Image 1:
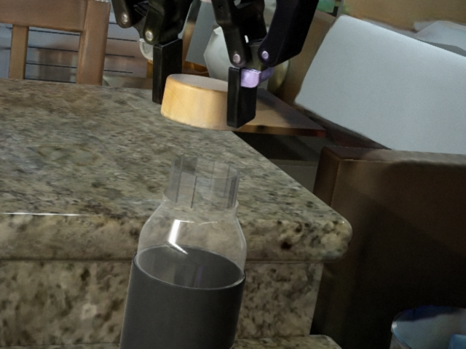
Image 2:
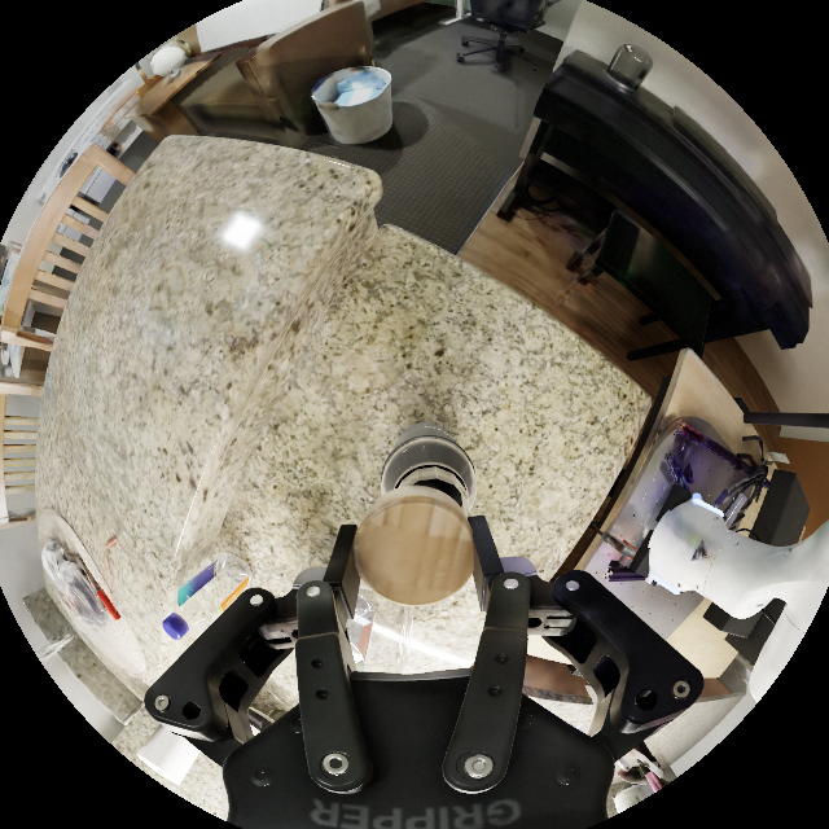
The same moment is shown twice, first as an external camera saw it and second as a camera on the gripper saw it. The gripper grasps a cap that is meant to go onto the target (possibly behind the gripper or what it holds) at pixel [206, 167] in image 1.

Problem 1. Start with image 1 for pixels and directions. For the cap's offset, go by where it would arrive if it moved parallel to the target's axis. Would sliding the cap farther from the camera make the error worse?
Yes
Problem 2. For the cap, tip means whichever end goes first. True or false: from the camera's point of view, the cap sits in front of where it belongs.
False
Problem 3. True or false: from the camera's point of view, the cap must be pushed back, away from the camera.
False
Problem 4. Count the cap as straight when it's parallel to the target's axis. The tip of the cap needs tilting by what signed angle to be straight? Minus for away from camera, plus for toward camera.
-3°
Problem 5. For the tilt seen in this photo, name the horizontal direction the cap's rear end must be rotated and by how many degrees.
Left, 2°
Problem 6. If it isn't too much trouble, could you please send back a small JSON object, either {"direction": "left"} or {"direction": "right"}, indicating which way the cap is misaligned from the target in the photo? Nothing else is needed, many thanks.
{"direction": "left"}
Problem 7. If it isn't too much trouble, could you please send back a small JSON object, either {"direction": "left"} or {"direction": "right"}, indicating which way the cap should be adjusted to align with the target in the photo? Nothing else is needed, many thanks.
{"direction": "right"}
